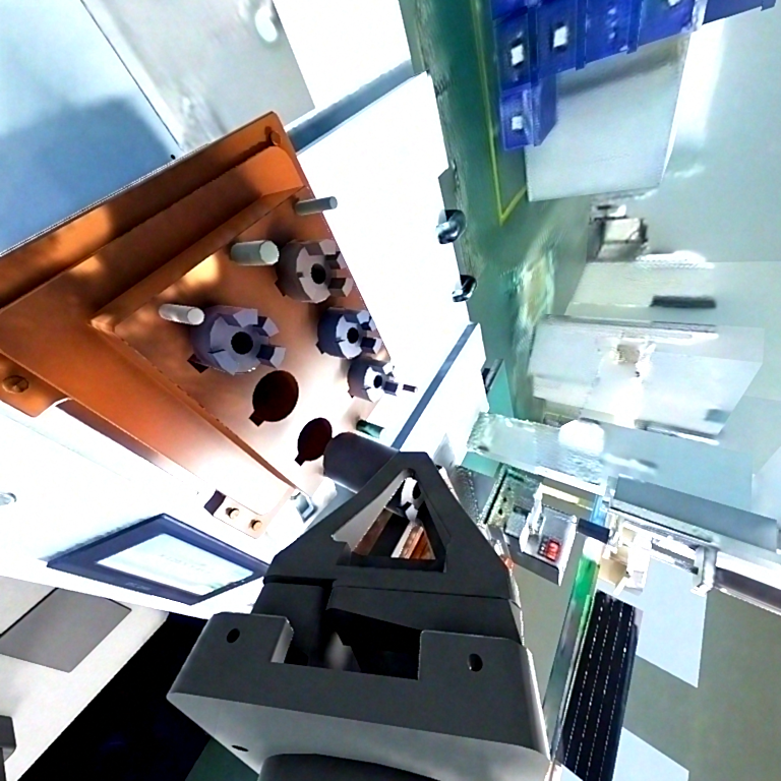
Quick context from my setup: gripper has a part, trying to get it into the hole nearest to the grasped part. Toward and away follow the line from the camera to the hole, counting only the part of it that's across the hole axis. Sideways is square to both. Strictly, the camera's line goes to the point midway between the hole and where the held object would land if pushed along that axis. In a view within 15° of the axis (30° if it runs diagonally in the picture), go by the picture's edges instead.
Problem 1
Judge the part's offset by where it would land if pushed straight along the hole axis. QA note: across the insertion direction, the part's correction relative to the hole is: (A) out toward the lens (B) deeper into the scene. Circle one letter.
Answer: B

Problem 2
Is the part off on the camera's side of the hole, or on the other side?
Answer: the camera's side

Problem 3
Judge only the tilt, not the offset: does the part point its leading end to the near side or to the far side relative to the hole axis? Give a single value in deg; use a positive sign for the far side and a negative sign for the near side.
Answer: -0.1

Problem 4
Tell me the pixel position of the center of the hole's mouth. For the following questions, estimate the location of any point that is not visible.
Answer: (314, 442)

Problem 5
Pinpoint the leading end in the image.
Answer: (340, 454)

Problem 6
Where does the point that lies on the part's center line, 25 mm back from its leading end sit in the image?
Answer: (374, 469)

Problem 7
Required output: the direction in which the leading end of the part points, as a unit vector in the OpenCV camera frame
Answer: [-0.79, -0.20, 0.58]

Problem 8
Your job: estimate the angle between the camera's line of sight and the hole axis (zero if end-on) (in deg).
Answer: 45.2 degrees

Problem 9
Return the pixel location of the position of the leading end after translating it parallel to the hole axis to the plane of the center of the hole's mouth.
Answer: (306, 439)
